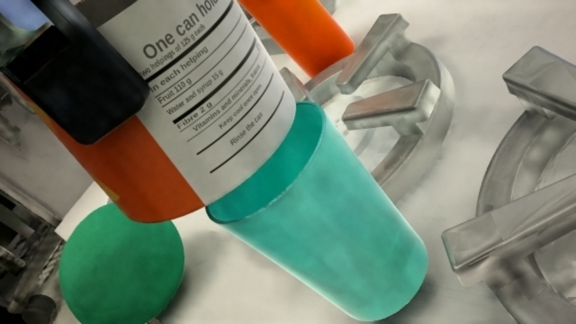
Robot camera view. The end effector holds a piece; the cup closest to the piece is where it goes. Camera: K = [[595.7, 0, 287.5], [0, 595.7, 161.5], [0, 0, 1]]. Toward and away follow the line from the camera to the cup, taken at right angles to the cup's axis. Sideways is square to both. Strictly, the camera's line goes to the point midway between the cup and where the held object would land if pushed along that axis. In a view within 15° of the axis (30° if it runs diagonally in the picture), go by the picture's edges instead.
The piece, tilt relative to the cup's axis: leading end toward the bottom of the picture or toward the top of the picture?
Down

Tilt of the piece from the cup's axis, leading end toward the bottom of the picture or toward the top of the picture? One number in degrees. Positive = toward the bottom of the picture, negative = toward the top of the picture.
11

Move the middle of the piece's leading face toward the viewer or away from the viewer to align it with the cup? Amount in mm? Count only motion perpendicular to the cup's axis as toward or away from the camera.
12.5 mm toward

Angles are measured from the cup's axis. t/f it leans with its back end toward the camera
true

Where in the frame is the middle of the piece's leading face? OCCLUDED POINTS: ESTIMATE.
[208, 151]

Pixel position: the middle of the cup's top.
[261, 159]

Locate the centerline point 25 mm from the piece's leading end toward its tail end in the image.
[163, 89]

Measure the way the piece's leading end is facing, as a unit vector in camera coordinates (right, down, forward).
[0.47, 0.74, 0.48]

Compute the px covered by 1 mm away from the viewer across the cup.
1.4

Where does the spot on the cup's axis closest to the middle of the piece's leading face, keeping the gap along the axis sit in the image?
[241, 139]

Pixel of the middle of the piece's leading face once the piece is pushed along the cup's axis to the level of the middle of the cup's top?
[228, 170]
